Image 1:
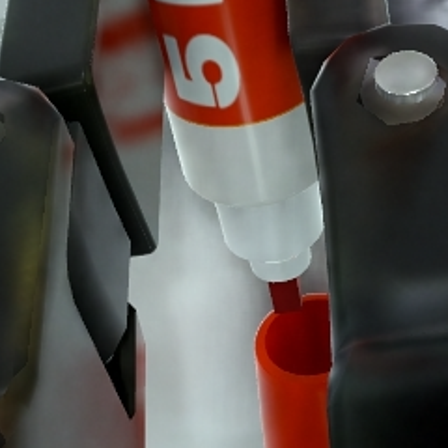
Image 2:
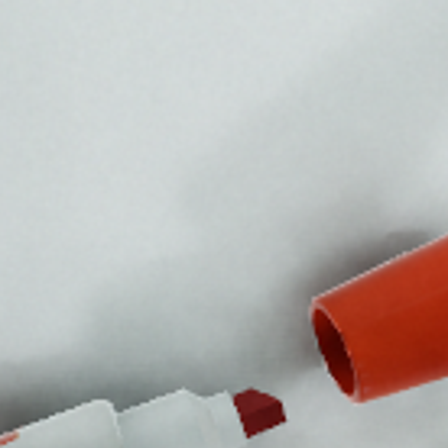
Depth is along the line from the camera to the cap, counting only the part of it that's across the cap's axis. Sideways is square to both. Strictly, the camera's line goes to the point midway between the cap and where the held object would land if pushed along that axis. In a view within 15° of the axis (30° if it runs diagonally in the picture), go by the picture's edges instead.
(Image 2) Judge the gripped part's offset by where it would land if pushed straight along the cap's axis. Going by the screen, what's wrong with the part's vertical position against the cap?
It's low
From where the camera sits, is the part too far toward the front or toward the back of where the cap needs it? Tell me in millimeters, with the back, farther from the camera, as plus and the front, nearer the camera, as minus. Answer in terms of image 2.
-2 mm
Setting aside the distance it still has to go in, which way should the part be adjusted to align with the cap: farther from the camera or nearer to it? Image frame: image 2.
Farther
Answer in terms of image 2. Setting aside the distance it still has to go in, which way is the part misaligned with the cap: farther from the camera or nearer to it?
Nearer
